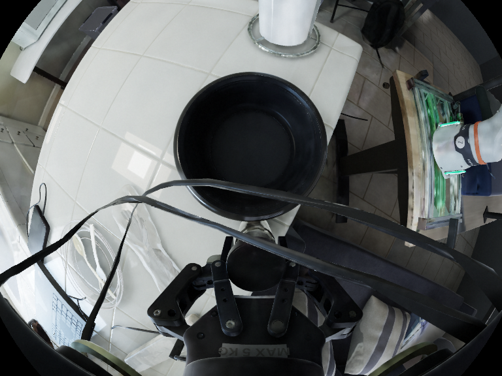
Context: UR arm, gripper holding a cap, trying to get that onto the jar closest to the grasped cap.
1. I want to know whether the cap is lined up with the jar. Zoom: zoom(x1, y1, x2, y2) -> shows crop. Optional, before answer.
zoom(200, 200, 300, 300)
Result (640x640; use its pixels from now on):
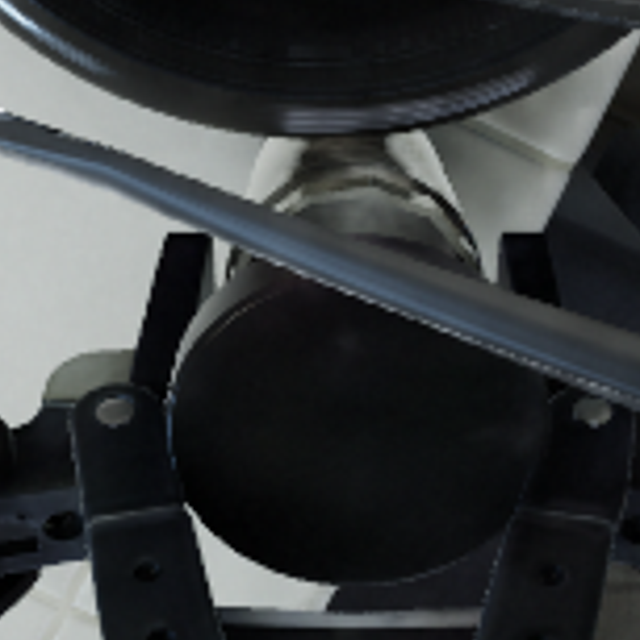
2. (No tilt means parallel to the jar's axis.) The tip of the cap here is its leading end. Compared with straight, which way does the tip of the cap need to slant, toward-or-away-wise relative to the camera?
Away from the camera
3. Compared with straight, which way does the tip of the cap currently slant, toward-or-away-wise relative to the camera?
Toward the camera
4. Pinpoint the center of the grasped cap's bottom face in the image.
(356, 397)
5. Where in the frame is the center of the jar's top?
(355, 311)
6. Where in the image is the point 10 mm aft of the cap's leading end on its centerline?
(358, 440)
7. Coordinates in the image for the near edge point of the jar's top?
(349, 186)
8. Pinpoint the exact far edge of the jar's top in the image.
(360, 429)
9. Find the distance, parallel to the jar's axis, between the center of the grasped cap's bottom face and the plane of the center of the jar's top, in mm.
33 mm
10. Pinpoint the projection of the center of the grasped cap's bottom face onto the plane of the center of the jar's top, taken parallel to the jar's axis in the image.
(352, 312)
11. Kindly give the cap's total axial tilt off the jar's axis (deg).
8 deg
